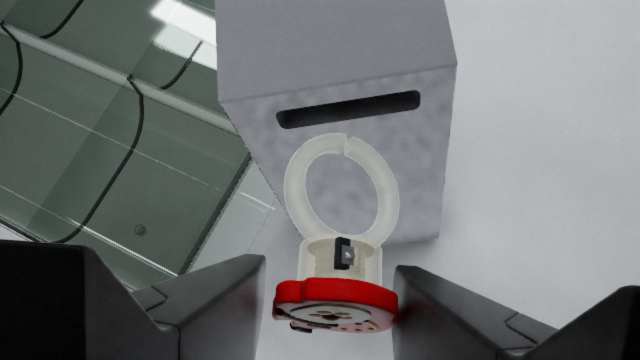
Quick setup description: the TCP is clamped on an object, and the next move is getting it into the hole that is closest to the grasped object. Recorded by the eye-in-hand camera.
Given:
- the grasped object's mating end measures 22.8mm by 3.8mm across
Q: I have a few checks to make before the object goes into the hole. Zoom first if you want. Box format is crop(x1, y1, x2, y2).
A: crop(220, 0, 580, 360)
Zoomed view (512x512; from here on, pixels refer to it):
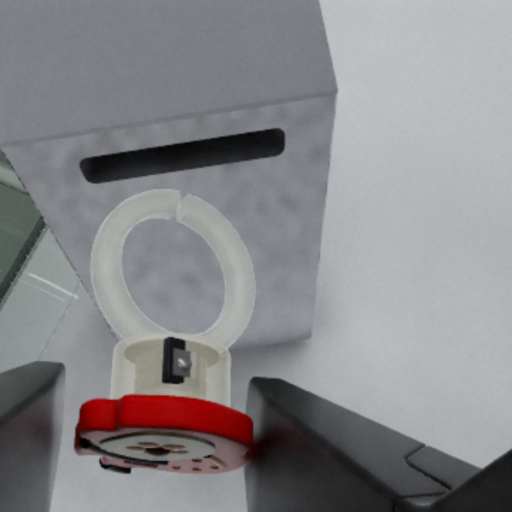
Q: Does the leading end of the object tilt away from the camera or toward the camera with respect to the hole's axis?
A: Away
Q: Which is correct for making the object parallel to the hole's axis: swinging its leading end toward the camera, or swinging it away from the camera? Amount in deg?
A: Toward, 2°
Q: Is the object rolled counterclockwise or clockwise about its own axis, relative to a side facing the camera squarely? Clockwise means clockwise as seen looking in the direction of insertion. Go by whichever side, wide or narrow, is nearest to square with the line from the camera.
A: Clockwise
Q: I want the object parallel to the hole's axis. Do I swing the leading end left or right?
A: Left
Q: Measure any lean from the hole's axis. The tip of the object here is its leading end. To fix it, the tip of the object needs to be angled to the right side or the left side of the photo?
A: It needs to be angled to the left side.
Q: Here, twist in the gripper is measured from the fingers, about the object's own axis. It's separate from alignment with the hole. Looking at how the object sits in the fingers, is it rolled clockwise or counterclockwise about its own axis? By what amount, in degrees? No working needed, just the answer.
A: Clockwise, 25°
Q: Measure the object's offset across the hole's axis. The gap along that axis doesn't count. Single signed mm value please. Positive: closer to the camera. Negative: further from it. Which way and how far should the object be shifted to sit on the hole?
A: 6
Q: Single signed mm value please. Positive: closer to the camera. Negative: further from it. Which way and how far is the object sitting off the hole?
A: -6
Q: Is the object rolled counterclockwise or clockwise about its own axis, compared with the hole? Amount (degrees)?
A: Clockwise, 35°
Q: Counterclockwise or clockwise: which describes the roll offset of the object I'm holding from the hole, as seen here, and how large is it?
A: Clockwise, 35°.
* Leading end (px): [179, 195]
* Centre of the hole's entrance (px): [182, 157]
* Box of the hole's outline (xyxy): [76, 126, 285, 185]
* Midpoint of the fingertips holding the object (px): [146, 410]
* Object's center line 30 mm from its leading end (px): [168, 418]
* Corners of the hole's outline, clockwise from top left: [76, 159], [285, 126], [284, 154], [87, 185]
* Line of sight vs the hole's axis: 61°
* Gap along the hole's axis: 3 mm
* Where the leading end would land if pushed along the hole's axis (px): [176, 178]
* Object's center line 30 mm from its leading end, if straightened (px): [206, 418]
